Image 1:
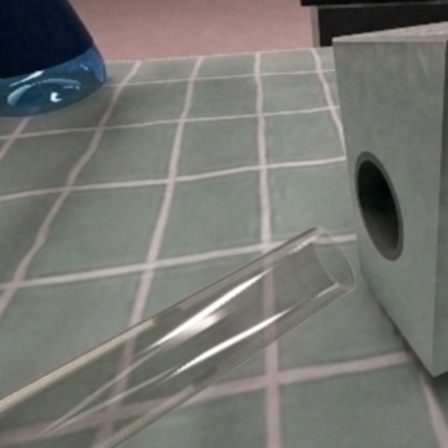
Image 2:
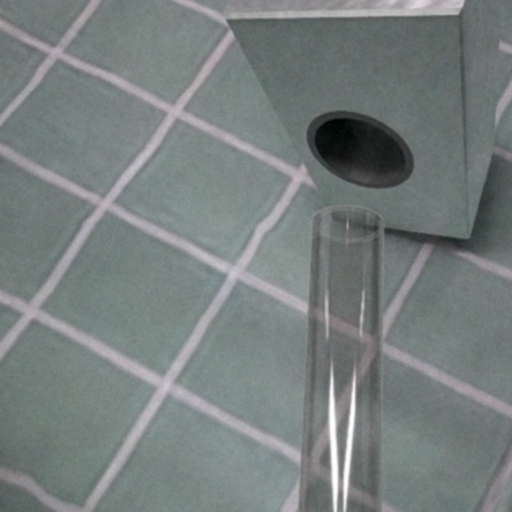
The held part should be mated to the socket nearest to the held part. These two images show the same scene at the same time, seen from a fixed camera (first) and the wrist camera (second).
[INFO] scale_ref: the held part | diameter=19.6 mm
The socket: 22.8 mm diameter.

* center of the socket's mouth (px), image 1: (376, 208)
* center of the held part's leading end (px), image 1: (333, 258)
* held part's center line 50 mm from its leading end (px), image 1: (129, 381)
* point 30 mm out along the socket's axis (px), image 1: (251, 244)
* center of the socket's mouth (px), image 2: (359, 154)
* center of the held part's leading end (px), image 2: (347, 223)
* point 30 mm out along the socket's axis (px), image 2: (321, 265)
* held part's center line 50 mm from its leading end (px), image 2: (342, 414)
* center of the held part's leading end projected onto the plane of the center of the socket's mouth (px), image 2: (360, 184)
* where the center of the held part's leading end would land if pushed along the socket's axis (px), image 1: (374, 244)
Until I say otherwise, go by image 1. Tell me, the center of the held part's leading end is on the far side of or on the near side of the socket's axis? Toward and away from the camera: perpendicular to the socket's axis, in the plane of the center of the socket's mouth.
far side
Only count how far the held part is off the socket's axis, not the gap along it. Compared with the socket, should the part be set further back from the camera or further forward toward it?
Further forward
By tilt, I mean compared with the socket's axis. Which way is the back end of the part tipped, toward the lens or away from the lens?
Toward the lens
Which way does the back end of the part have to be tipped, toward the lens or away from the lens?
Away from the lens
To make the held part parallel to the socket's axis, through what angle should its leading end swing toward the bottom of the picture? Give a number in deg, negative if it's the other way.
12
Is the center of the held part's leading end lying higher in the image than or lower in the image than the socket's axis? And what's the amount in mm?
lower, 8.8 mm
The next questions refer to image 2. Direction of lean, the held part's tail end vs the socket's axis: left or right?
right
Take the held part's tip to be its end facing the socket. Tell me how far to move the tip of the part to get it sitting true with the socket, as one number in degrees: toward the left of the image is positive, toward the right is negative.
-16°
